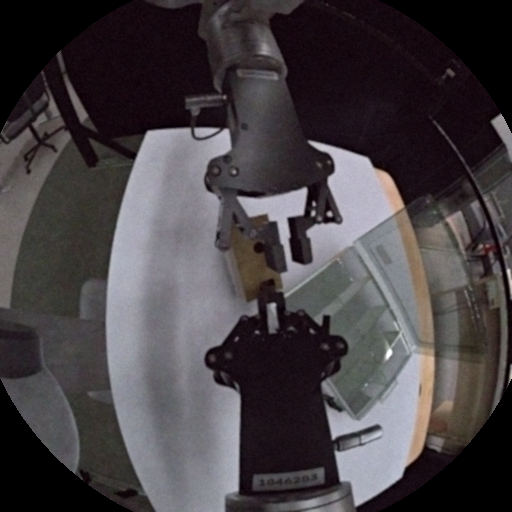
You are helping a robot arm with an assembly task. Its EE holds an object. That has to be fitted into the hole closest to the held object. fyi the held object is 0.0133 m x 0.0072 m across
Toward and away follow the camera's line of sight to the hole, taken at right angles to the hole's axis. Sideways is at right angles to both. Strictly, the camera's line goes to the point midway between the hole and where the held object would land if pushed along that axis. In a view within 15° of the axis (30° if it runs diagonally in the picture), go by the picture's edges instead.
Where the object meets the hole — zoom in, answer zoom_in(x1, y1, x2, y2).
zoom_in(240, 240, 340, 340)
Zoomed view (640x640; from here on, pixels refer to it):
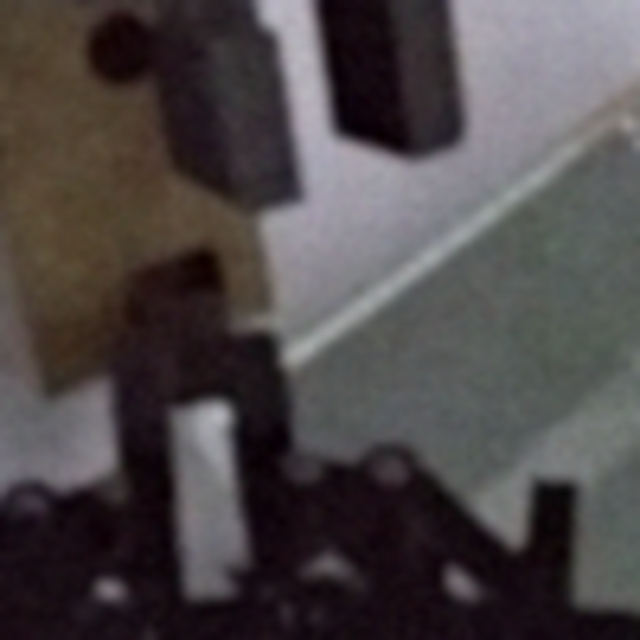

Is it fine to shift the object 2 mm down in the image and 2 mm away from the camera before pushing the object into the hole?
No. That move goes the wrong way. Tilt the object's tail end 22° up in the image and 16° away from the camera, pivoting on its leading end. Twist it 4° counterclockwise, as seen from its tail end. Shift the object 2 mm up in the image and 2 mm away from the camera. Then push it straight in.

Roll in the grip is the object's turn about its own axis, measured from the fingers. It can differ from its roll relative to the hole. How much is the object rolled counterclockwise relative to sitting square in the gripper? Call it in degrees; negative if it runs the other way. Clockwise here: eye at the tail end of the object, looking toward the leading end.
2
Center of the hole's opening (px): (175, 292)
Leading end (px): (188, 314)
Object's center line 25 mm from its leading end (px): (199, 397)
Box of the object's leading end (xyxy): [142, 287, 234, 340]
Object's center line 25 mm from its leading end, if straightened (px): (274, 356)
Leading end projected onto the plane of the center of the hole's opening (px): (160, 300)
